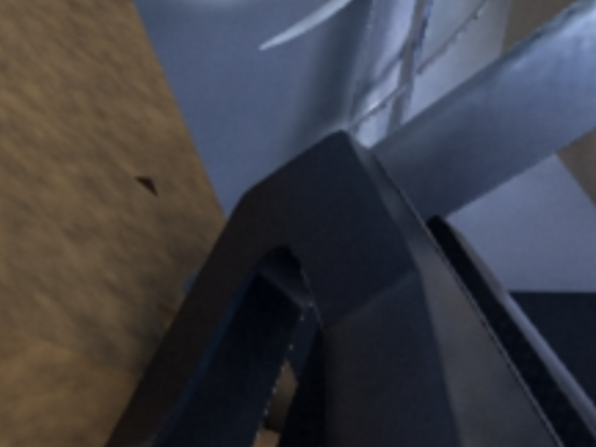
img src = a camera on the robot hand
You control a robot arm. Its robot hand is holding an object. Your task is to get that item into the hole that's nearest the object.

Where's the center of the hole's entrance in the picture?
(206, 335)

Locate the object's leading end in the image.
(209, 310)

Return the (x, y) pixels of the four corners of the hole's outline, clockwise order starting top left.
(154, 301), (244, 340), (256, 369), (165, 331)

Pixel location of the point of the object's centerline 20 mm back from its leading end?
(359, 215)

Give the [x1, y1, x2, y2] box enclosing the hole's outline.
[154, 301, 256, 369]

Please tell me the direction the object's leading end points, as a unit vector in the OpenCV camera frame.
[-0.78, 0.54, 0.32]

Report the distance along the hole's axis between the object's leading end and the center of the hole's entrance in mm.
1.1 mm

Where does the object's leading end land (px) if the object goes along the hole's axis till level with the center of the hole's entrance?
(202, 318)

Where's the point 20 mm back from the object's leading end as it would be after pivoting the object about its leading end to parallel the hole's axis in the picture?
(336, 174)

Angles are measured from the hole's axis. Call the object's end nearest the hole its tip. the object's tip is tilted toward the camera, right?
no

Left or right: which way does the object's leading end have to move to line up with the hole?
Right

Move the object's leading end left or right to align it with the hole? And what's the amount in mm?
1.5 mm right

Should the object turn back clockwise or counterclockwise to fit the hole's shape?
counterclockwise

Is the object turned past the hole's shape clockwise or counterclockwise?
clockwise

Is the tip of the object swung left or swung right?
It's swung left.

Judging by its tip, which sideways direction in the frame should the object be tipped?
Right

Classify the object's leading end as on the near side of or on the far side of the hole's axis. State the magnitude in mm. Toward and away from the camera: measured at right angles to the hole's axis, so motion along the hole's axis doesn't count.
2.4 mm to the far side
